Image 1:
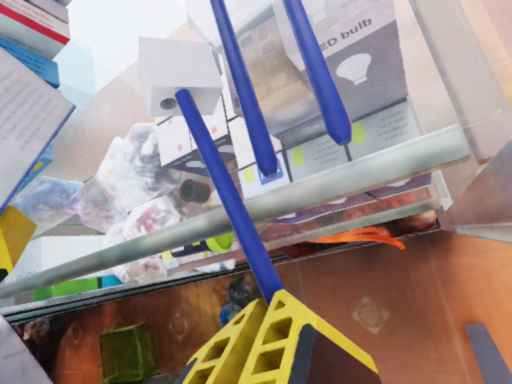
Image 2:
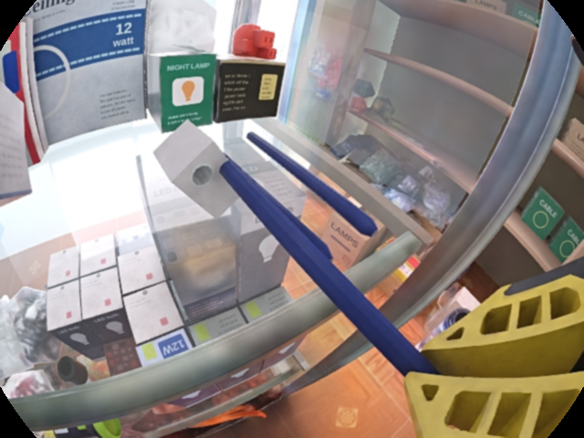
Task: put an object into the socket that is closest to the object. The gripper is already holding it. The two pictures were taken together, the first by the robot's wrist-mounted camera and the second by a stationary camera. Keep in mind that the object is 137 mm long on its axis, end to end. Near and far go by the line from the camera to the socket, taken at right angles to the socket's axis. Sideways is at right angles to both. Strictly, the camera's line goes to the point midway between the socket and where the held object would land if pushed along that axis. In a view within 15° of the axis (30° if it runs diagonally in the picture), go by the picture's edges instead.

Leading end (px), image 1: [181, 94]
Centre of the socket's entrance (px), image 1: [168, 104]
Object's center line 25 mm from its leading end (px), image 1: [201, 136]
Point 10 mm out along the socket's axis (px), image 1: [173, 119]
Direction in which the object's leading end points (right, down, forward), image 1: [-0.43, -0.89, 0.17]
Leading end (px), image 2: [226, 167]
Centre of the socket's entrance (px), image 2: [202, 175]
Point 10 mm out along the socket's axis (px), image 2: [212, 187]
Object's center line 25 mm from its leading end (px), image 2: [260, 205]
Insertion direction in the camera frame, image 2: [-0.66, -0.58, 0.47]
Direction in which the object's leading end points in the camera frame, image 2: [-0.65, -0.68, 0.33]
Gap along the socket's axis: 2.0 mm
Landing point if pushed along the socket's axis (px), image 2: [224, 165]
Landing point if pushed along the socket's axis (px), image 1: [181, 90]
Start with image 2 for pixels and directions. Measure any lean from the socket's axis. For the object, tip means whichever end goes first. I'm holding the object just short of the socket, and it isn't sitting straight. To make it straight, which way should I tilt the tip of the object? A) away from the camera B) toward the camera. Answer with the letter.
A
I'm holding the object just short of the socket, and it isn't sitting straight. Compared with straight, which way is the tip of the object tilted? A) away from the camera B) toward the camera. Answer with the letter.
B
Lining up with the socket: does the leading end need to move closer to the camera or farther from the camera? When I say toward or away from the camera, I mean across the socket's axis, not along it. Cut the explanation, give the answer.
Closer
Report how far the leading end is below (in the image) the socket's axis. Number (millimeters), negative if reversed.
-9.8
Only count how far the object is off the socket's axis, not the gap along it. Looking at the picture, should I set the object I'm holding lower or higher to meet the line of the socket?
lower
